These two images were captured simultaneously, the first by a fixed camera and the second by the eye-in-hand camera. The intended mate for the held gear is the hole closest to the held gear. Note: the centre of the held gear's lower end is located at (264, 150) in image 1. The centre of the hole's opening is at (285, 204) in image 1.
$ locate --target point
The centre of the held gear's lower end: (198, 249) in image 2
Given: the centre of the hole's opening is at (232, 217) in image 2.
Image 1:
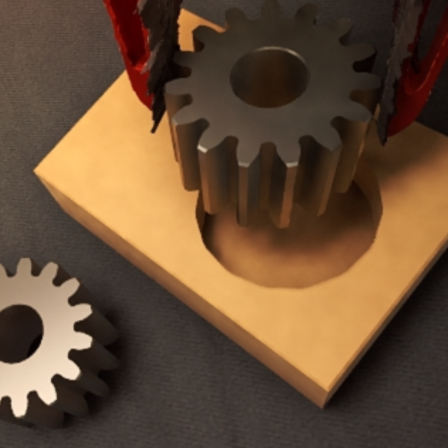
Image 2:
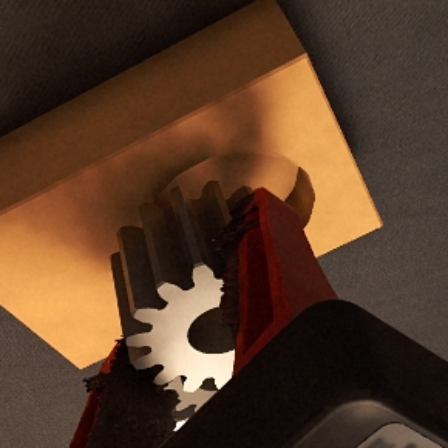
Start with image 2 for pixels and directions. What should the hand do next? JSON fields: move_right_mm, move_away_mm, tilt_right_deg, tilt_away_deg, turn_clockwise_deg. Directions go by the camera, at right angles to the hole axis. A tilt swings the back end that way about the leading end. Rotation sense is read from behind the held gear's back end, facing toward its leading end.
{"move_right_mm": 10.4, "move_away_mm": 2.9, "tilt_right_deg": -1, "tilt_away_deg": 5, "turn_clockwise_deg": 0}
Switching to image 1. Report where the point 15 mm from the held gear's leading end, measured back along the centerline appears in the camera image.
(267, 110)
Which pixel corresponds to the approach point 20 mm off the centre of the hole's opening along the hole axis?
(284, 161)
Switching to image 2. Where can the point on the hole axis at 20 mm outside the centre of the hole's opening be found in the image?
(253, 277)
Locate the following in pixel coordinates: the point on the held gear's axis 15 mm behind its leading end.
(211, 294)
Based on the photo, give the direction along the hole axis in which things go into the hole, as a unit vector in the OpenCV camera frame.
[-0.22, -0.66, 0.72]
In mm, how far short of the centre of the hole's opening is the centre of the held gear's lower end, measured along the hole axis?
9.1 mm
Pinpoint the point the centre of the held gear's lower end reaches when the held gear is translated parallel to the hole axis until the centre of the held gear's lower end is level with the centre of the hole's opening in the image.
(190, 222)
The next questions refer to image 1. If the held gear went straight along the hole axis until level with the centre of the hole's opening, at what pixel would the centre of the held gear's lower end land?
(265, 169)
